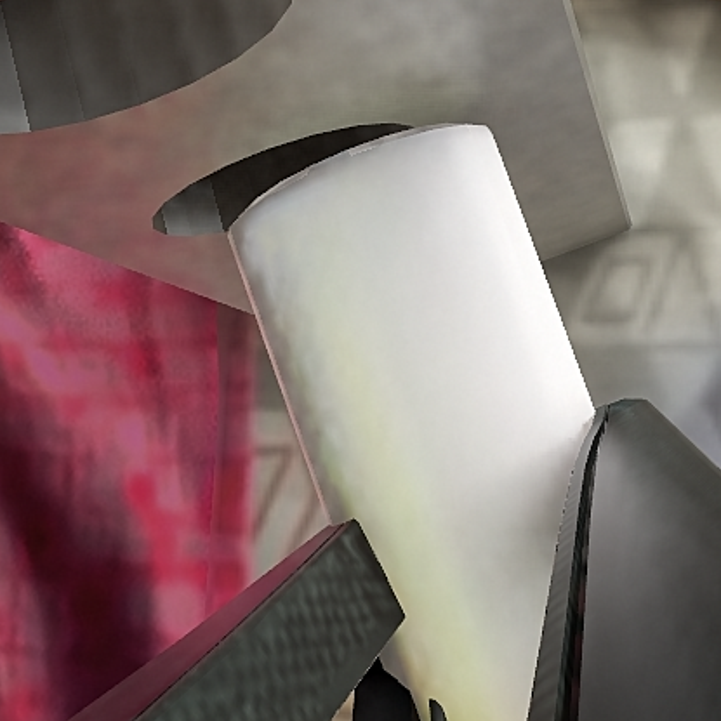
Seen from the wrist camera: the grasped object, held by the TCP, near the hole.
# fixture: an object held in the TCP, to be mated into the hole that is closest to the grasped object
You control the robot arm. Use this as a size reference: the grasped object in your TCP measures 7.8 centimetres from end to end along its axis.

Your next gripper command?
Tilt the object's rear end 4° left and 5° closer to the camera, pivoting on its leading end. Shift the object 6 mm left and 4 mm farther from the camera. Then guide it straight in.
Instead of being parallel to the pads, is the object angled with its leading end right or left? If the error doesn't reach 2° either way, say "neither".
neither
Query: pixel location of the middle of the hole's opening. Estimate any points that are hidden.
(286,182)
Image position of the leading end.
(353,172)
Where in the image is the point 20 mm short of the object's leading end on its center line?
(429,385)
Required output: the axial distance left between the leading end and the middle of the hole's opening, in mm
2
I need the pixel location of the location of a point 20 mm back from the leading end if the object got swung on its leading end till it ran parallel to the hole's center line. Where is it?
(416,386)
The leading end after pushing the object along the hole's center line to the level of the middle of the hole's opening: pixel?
(346,147)
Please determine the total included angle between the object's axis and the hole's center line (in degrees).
6
